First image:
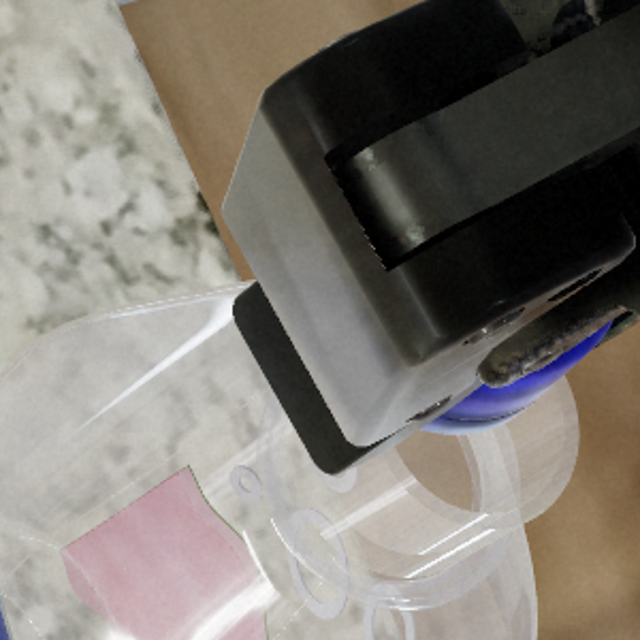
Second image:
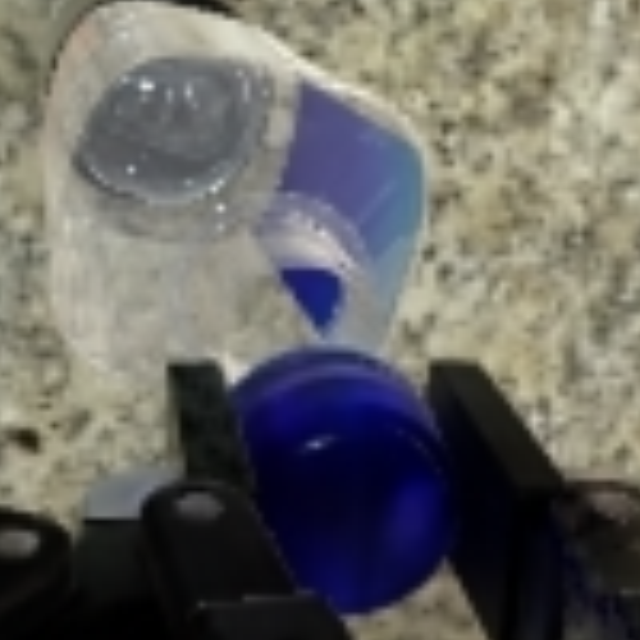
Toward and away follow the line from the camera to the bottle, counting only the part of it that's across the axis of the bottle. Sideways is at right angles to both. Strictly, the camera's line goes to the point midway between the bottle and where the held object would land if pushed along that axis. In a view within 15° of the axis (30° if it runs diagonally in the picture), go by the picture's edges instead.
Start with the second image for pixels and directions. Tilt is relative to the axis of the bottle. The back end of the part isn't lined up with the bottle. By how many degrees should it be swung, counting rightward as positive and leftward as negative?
+4°

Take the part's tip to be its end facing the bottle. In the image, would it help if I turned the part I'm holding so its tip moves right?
No

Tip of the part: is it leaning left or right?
Right.

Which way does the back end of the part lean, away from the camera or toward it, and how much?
Away from the camera, 2 degrees.

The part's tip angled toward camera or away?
toward

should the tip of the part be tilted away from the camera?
yes

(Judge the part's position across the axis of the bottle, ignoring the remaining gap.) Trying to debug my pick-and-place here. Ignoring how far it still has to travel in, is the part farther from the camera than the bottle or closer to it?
Farther

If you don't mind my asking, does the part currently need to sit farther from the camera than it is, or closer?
closer
